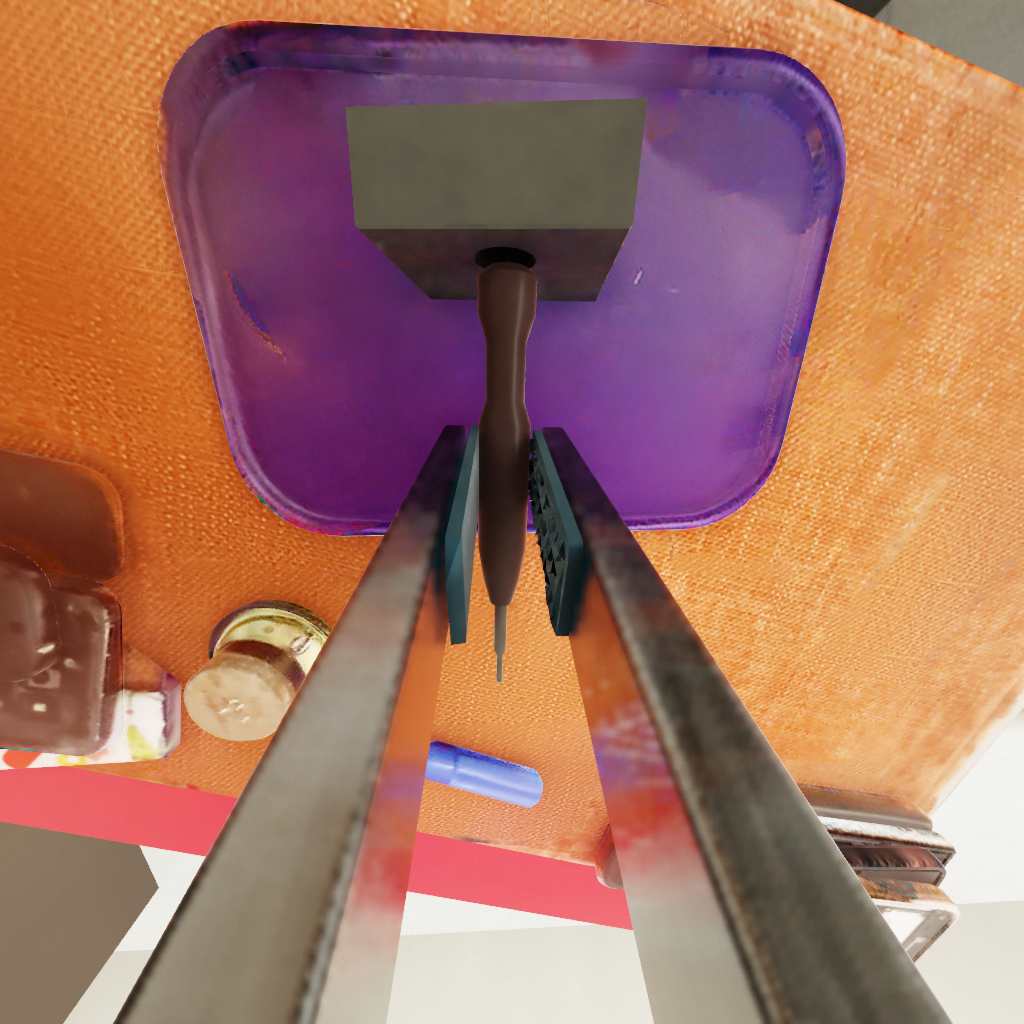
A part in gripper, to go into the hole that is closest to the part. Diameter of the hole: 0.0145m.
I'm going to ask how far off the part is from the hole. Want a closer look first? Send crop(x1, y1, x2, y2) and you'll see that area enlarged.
crop(360, 180, 700, 520)
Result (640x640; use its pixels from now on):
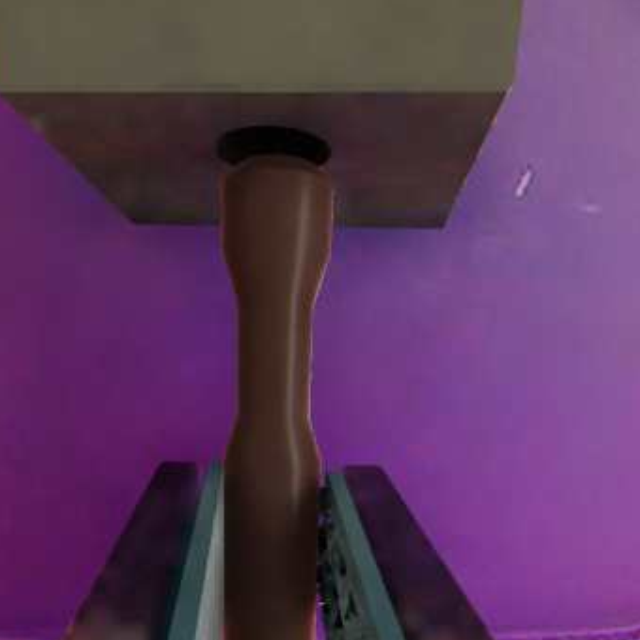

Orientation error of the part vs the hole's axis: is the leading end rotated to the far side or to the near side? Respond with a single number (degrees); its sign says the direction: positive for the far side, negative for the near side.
0

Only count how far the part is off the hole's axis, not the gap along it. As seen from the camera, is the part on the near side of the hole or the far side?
near

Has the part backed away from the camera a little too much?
No

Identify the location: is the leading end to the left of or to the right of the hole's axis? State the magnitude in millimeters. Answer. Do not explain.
right, 1 mm
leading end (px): (278, 170)
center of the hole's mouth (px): (273, 151)
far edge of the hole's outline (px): (272, 174)
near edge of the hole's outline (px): (273, 125)
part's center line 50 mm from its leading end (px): (270, 567)
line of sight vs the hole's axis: 71°
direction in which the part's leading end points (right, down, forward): [0.03, -0.96, -0.29]
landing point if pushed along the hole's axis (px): (278, 146)
